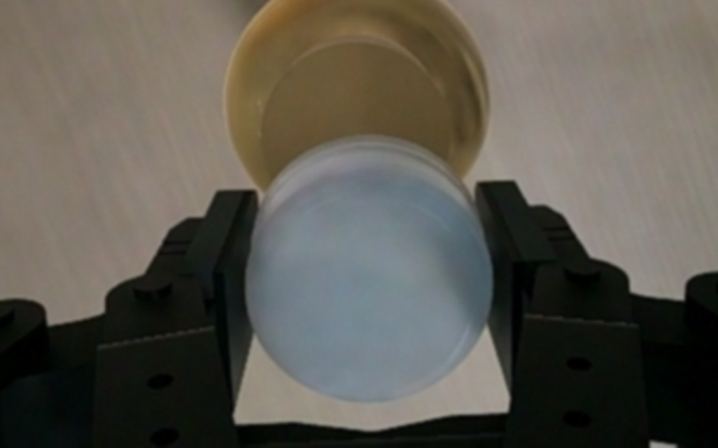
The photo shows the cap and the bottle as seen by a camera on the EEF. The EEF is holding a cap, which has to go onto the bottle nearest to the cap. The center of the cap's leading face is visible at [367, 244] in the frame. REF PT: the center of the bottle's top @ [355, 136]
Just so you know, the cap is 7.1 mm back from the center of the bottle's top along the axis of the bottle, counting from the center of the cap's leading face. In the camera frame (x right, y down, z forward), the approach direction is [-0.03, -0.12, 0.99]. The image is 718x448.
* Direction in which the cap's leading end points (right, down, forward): [-0.05, -0.19, 0.98]

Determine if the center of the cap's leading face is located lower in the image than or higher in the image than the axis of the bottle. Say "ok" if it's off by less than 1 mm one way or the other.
Lower

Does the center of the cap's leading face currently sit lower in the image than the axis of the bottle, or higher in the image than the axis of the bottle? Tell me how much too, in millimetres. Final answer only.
Lower, 18.4 mm
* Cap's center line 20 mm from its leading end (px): [370, 293]
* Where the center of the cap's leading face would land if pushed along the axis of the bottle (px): [367, 233]

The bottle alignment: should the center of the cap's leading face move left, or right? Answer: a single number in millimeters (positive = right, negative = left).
-2.2

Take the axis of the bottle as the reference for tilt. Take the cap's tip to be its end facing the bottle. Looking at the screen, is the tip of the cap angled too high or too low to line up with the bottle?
Too high

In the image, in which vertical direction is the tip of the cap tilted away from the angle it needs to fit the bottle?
Up
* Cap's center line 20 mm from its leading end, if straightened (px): [368, 283]
